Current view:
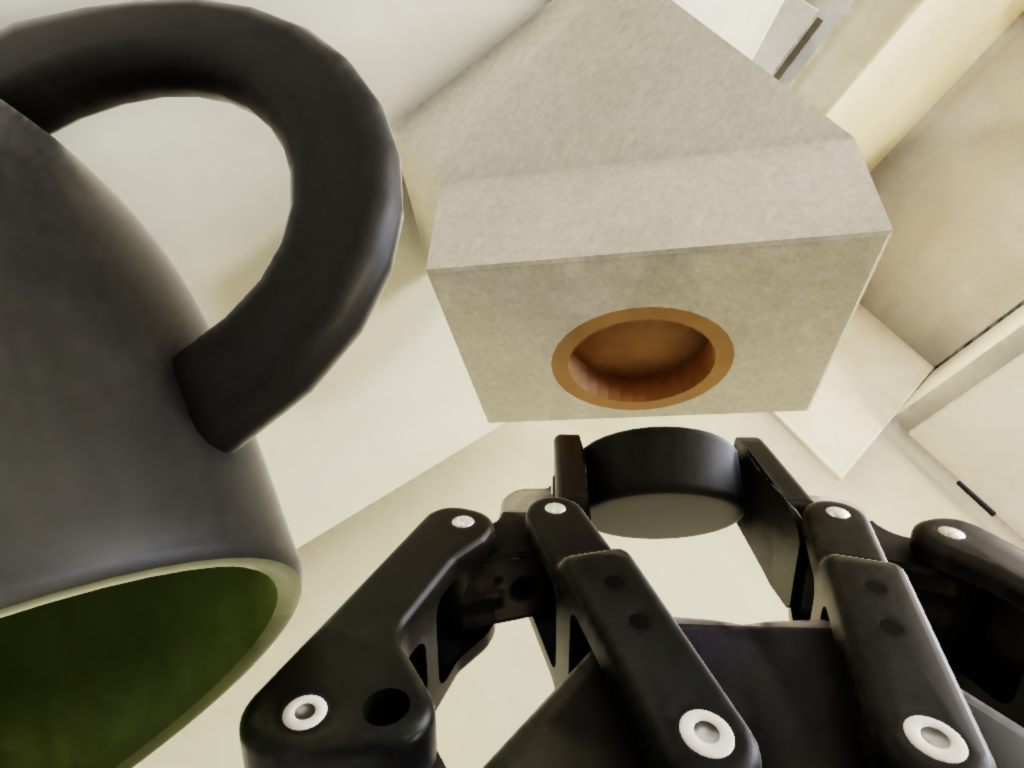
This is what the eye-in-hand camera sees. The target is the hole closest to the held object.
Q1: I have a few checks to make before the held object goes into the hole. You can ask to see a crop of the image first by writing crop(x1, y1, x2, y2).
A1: crop(490, 220, 830, 560)
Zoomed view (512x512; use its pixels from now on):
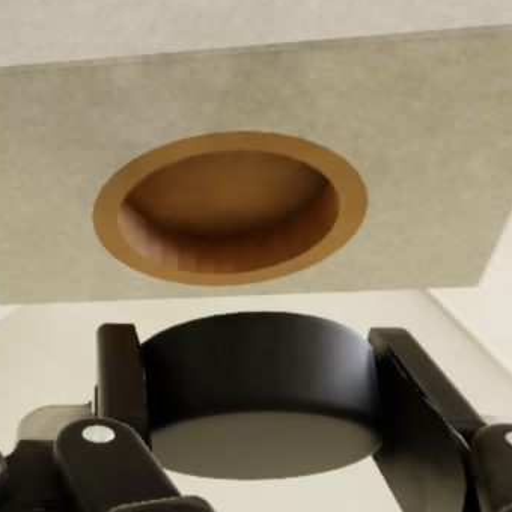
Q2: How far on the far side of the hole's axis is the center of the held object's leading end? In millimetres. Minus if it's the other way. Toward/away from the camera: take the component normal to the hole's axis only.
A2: -0.3
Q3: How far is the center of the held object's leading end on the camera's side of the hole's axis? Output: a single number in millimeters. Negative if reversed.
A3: 0.3
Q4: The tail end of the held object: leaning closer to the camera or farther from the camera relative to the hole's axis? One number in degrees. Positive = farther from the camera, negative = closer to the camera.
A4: 4
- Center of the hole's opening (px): [226, 218]
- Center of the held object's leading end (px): [247, 357]
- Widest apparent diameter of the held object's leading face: 242 px
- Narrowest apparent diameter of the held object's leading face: 90 px
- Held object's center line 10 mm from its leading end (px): [252, 410]
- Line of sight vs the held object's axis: 68 deg
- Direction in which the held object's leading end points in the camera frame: [0.04, -0.87, 0.49]
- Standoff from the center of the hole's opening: 31.4 mm
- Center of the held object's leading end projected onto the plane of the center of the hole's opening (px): [235, 216]
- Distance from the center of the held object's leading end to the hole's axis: 1.9 mm
